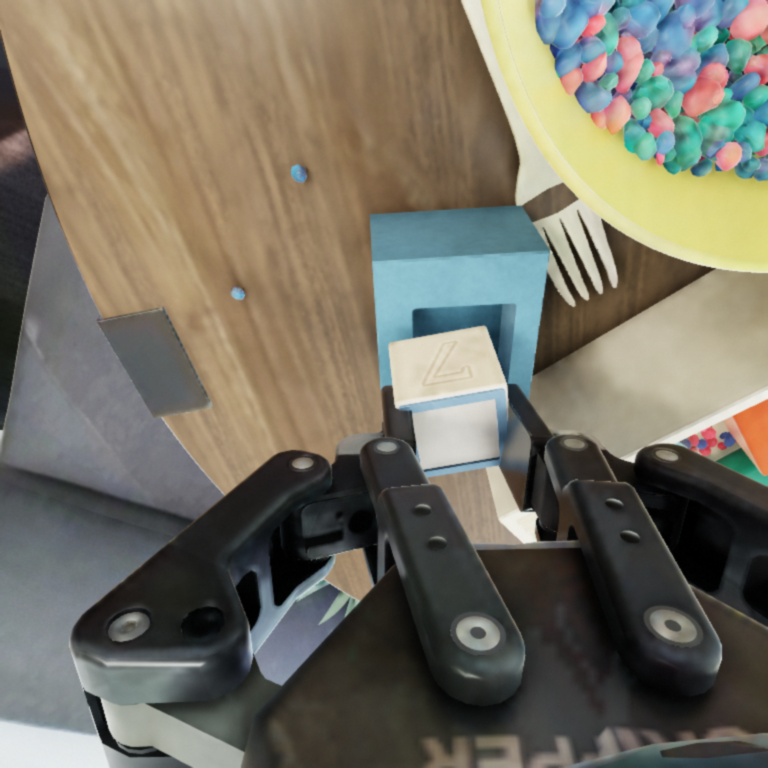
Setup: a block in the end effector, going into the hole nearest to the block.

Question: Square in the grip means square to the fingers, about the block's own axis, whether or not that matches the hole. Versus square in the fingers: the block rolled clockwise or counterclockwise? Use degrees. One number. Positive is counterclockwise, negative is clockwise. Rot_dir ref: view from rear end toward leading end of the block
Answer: 11.7
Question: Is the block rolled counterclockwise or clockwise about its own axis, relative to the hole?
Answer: Counterclockwise
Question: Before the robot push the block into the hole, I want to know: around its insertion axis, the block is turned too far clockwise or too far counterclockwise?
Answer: Too far counterclockwise
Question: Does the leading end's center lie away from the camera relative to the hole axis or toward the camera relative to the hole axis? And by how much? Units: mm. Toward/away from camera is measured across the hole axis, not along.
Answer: Toward, 3 mm
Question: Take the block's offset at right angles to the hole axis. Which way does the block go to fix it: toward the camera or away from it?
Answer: Away from the camera, 3 mm.
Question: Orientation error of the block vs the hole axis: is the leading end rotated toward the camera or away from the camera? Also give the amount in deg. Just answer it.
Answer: Toward, 0.6 deg
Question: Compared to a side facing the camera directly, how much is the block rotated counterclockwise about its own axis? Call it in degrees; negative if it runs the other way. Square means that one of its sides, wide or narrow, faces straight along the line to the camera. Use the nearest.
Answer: -3.8
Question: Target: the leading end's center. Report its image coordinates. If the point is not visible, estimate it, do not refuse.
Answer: [442, 371]
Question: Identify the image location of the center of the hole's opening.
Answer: [462, 349]
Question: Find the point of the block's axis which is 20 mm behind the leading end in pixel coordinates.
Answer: [452, 412]
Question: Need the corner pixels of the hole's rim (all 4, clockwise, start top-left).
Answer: [412, 308], [517, 302], [507, 385], [413, 391]
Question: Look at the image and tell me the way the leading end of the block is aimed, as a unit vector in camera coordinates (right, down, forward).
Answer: [-0.06, -0.62, 0.78]
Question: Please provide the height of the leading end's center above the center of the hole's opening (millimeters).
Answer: 13 mm
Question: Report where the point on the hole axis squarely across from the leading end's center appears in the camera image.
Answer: [468, 372]
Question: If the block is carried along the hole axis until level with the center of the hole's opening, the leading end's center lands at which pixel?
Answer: [437, 348]
